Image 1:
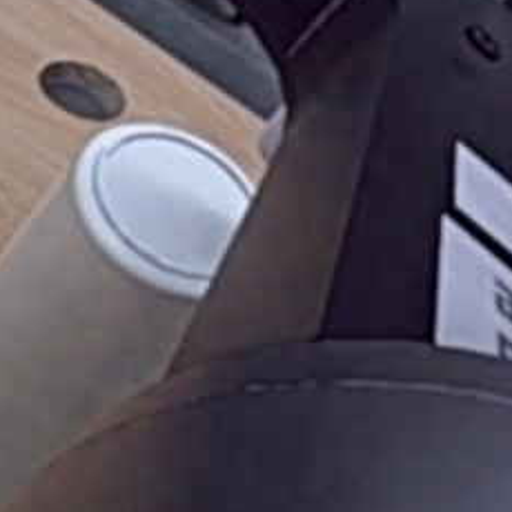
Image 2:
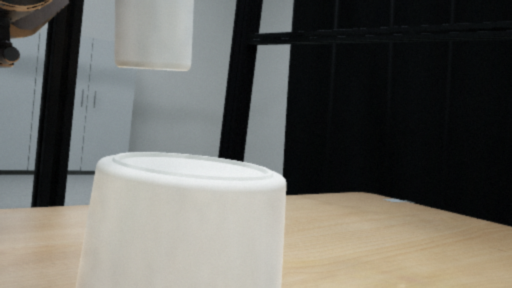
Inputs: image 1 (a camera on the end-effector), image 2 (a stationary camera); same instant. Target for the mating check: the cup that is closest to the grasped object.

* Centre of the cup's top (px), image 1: (182, 199)
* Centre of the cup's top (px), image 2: (194, 167)
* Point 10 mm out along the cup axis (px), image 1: (200, 175)
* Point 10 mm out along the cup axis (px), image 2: (197, 139)
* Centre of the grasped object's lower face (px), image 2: (153, 69)
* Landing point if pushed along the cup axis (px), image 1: (228, 240)
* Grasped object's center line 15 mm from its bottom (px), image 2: (154, 21)
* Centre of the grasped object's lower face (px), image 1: (289, 162)

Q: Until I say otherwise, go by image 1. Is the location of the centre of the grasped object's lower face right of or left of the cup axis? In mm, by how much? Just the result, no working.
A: Right, 18 mm
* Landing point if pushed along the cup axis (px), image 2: (143, 165)

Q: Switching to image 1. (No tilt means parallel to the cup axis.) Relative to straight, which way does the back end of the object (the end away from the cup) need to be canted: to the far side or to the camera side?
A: Camera side

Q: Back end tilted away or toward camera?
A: away

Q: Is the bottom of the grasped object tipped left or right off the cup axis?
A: Left

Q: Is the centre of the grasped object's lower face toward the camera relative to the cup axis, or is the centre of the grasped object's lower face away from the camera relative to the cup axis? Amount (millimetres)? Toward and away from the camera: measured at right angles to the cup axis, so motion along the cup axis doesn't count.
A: Toward, 2 mm

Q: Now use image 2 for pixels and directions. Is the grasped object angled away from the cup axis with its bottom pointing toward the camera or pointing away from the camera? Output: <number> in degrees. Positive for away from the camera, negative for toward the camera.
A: 4

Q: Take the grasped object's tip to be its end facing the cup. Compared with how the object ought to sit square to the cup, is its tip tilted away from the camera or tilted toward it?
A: Away from the camera
